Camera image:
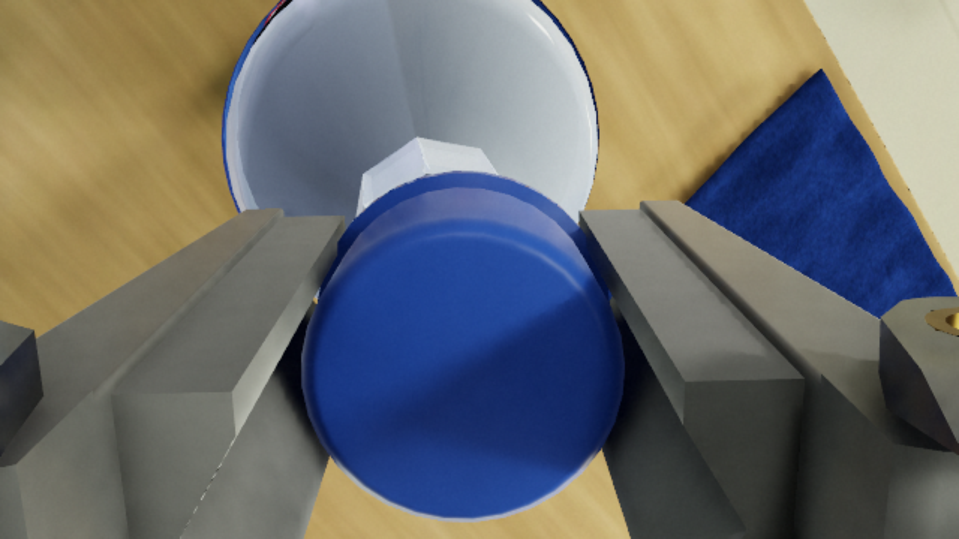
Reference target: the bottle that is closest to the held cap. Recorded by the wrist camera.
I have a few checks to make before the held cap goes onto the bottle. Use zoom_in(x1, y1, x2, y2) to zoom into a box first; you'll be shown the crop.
zoom_in(170, 0, 660, 490)
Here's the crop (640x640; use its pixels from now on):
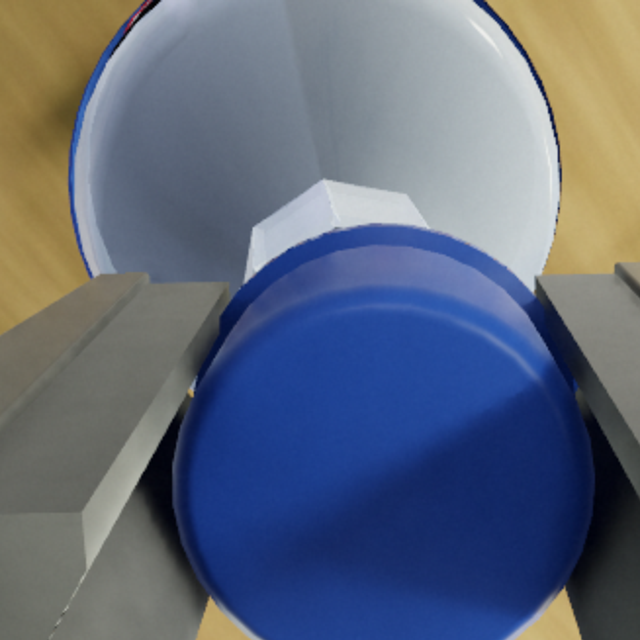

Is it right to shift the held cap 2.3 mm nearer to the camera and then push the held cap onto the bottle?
Not yet. That move goes the wrong way. Tilt the held cap's back end 5 degrees to the right and 7 degrees further from the camera, pivoting on its leading end. Shift the held cap 2.3 mm further from the camera. Then guide it straight on.
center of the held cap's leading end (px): (385, 410)
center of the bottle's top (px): (358, 331)
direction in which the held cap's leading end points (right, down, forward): [-0.01, -0.24, 0.97]
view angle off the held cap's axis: 16 degrees
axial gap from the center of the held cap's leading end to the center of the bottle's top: 29.9 mm
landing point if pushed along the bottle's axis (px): (357, 312)
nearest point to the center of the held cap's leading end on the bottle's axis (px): (386, 433)
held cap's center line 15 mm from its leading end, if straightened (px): (405, 481)
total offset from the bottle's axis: 2.3 mm
